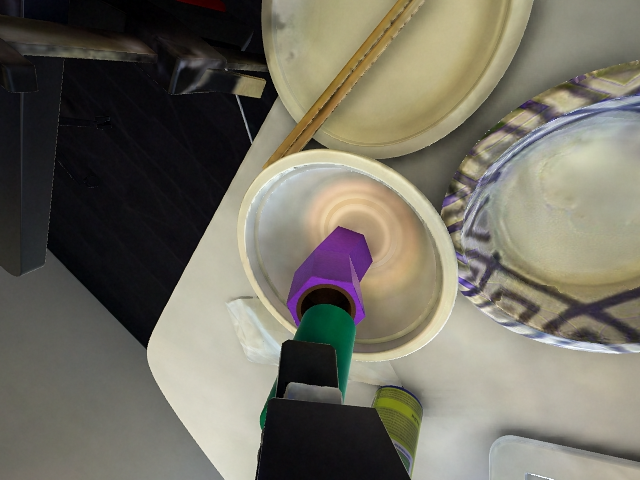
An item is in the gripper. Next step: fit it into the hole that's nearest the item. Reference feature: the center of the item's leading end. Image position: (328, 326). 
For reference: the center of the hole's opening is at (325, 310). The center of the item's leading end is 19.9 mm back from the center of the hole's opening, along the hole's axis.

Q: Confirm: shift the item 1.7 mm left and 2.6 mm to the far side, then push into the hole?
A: Not yet. Swing the item's back end 10 deg right and 5 deg to the near side, pivoting on its leading end. Then make that move, and push it straight in.
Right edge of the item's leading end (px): (356, 331)
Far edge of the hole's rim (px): (325, 332)
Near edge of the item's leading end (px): (328, 303)
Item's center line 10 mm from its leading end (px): (324, 339)
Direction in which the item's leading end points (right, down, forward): [0.21, -0.39, 0.90]
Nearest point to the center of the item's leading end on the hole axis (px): (325, 330)
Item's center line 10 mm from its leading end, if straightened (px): (328, 338)
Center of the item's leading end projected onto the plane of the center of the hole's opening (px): (328, 306)
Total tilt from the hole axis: 11 deg
